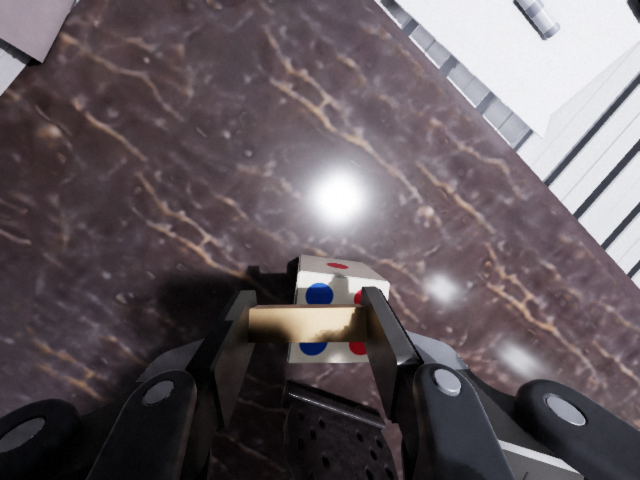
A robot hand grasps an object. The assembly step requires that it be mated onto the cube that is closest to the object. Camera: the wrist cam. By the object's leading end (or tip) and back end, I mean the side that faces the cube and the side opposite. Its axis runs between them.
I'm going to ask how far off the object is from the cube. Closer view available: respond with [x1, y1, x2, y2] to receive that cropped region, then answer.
[200, 170, 470, 440]
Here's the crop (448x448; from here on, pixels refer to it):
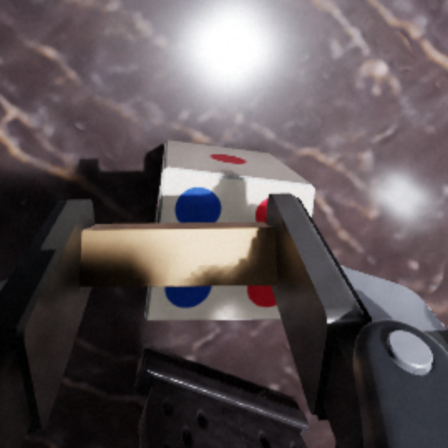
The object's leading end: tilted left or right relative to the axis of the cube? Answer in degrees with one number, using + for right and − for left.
-3.9
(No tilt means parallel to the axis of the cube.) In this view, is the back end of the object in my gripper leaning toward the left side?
No
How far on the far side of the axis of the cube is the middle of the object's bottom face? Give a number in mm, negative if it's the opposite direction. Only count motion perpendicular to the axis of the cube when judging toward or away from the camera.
-18
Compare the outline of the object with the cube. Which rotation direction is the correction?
Clockwise
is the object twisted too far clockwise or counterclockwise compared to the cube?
counterclockwise
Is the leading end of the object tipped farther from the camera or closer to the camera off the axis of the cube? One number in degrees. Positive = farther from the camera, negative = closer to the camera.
+17.6
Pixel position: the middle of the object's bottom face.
(179, 247)
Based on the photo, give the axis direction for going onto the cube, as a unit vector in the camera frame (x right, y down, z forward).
[-0.08, -0.10, 0.99]
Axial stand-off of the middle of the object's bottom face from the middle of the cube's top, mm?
26 mm
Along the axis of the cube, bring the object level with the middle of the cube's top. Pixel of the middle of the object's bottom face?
(177, 211)
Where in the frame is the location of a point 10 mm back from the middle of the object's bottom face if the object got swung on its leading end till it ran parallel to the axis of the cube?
(180, 267)
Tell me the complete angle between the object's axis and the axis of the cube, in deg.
18.0
